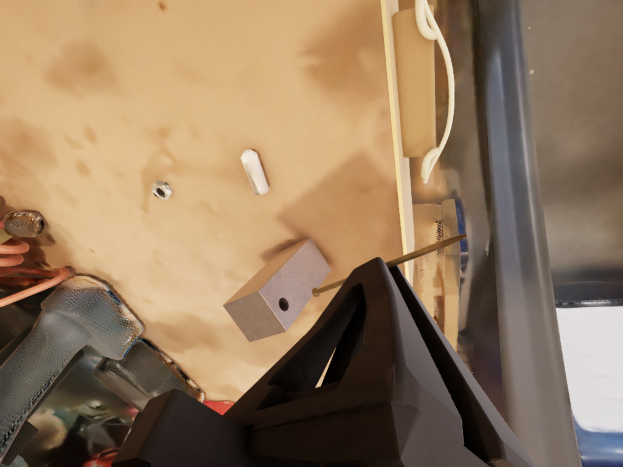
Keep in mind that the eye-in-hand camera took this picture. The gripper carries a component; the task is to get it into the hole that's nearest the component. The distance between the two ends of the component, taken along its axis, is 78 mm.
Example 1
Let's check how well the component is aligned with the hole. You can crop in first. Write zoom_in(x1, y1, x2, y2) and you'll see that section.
zoom_in(250, 240, 360, 350)
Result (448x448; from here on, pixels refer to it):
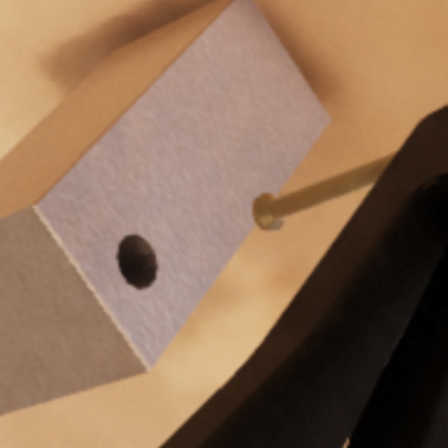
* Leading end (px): (263, 214)
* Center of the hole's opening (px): (137, 261)
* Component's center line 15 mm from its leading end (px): (349, 181)
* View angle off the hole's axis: 46°
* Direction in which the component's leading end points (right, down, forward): [-0.64, 0.36, 0.68]
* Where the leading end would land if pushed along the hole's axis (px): (138, 259)
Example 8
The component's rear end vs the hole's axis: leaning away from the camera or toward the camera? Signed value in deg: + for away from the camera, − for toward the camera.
-8
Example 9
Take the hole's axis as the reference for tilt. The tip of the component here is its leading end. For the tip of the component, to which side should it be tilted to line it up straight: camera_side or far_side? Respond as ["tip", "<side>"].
["tip", "camera_side"]
